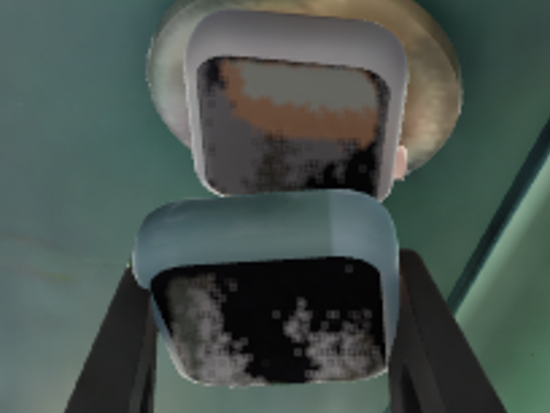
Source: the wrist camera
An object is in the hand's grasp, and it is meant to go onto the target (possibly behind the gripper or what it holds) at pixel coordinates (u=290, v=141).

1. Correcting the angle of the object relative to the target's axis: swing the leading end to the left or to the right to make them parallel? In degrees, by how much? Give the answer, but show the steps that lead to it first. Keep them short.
Leading end at (275, 272)
10 mm back along its center line: (275, 336)
If it were straight, that would be at (266, 334)
The difference has a component of 9.1 px to the right
At about 6.9 px/mm, that's 9.1 / 6.9 = 1.3 mm
Its rear end leans asin(1.3 / 10) = 7° that way, so its leading end points to the left
So: 7° right
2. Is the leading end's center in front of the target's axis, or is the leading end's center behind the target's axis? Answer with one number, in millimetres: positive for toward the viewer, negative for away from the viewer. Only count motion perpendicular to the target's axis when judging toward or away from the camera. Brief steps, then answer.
Leading end at (275, 272), target at (290, 141)
Gap along the axis ≈ 22.2 mm
Pushed straight on, it lands at (291, 156)
Its miss has a component of 14.0 px away from the viewer
Scale that way ≈ 3.64 px/mm
Offset = 14.0 / 3.64 = 3.8 mm
So: -3.8
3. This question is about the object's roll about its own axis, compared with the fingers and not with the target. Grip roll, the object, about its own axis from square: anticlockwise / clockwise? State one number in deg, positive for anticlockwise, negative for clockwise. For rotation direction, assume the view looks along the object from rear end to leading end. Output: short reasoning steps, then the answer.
Across its leading end, its midline runs from (158, 279) to (394, 265)
Square in the fingers, that would run from (156, 268) to (393, 275)
So it's rolled about 10° anticlockwise
So: 10
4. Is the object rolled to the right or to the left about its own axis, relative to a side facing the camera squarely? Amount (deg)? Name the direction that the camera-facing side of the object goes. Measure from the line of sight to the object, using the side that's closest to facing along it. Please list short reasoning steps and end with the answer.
Across its leading end, its midline runs from (158, 279) to (394, 265)
Square to the camera, that would run from (156, 272) to (394, 272)
So it's rolled about 7° to the left
So: 7° left
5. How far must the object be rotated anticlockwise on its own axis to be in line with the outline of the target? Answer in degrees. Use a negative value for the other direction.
-6
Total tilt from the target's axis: 8°
